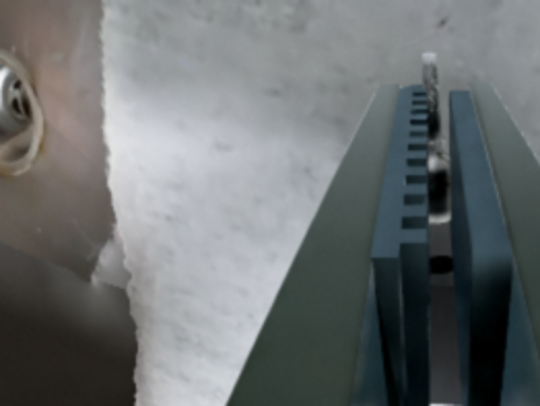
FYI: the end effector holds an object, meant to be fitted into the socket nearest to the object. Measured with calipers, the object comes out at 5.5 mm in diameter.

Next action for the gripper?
Tilt the object's rear end 3° to the far side, pivoting on its leading end. Move the object 2 mm to the far side. Then guide it straight in.

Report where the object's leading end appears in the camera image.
(437, 219)

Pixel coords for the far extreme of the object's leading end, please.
(436, 211)

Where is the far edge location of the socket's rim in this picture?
(439, 255)

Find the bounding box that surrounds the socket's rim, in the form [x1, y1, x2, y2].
[421, 255, 459, 274]

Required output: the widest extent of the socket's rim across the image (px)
38

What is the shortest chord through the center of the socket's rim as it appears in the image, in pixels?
19

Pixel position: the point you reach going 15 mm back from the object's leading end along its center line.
(433, 130)

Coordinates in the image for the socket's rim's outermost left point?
(421, 265)

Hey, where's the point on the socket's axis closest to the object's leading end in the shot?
(437, 214)

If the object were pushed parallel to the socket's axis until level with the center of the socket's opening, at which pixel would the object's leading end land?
(439, 270)
